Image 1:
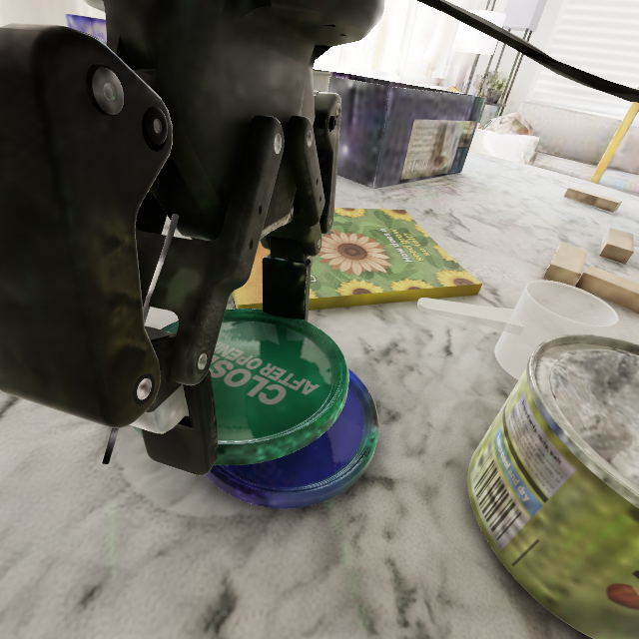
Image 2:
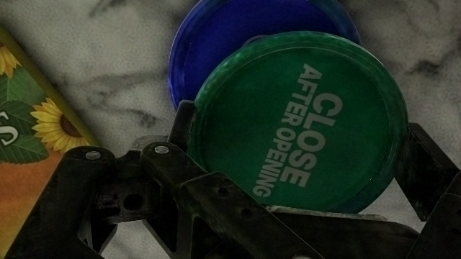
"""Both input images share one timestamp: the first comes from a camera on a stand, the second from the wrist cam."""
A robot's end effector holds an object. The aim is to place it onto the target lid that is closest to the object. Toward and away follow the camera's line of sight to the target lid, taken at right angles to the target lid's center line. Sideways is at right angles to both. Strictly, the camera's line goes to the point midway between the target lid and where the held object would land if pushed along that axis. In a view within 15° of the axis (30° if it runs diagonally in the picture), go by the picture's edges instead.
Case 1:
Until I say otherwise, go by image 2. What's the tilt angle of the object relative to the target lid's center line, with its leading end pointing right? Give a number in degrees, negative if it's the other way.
5

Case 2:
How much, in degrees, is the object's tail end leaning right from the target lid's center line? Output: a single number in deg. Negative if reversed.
-5

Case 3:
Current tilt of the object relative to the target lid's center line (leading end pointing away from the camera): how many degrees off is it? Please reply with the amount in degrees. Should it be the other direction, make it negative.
0

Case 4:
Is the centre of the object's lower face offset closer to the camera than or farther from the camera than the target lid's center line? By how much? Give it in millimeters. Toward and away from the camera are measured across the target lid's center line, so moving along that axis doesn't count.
Farther, 20.2 mm
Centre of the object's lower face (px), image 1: [242, 376]
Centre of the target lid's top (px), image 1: [286, 405]
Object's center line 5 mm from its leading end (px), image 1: [242, 366]
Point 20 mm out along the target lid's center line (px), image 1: [290, 374]
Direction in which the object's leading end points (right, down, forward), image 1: [-0.10, 0.86, 0.51]
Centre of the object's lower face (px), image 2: [295, 137]
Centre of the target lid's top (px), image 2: [267, 79]
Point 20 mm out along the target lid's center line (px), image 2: [275, 94]
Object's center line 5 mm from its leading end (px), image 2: [297, 143]
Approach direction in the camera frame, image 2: [-0.07, -0.39, 0.92]
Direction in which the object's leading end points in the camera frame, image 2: [0.01, -0.44, 0.90]
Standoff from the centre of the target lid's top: 21.2 mm
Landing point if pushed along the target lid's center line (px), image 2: [285, 118]
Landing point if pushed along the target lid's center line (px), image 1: [241, 410]

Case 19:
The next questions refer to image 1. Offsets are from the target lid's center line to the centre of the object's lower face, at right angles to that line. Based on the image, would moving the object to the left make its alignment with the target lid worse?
Yes

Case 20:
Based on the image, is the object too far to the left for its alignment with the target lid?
Yes

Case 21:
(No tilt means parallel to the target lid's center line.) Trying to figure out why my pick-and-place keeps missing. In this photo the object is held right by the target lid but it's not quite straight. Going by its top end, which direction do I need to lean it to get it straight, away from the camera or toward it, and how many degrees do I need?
Toward the camera, 5°

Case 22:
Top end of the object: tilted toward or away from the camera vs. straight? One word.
away
